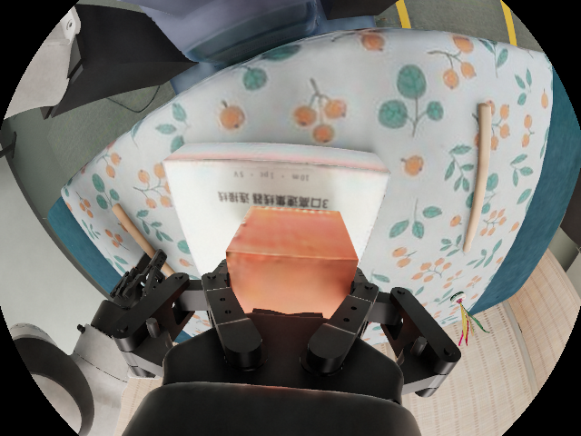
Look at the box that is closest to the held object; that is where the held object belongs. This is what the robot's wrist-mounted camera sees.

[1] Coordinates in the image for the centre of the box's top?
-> (270, 239)
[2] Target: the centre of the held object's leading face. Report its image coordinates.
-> (293, 243)
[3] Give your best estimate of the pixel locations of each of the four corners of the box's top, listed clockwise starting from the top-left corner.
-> (161, 160), (393, 172), (349, 289), (199, 276)
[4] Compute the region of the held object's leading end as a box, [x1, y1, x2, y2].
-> [250, 204, 340, 275]
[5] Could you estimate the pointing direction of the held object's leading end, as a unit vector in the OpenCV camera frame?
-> [0.05, -0.43, 0.90]
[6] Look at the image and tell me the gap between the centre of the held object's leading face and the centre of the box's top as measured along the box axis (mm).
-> 21.4
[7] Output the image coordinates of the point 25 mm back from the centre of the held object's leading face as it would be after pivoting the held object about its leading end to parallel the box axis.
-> (291, 265)
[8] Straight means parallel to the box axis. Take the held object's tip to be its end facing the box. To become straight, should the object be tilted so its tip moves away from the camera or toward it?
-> It should be tilted so its tip moves toward the camera.
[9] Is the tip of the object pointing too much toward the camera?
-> No
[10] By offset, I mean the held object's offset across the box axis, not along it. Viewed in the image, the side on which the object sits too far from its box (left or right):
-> Right
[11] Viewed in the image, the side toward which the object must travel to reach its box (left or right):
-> Left
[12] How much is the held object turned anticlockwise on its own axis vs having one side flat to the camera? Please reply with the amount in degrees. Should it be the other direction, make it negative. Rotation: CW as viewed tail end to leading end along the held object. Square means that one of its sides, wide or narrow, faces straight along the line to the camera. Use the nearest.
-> 0
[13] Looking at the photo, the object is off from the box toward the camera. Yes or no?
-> Yes
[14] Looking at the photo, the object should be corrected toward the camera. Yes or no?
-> No
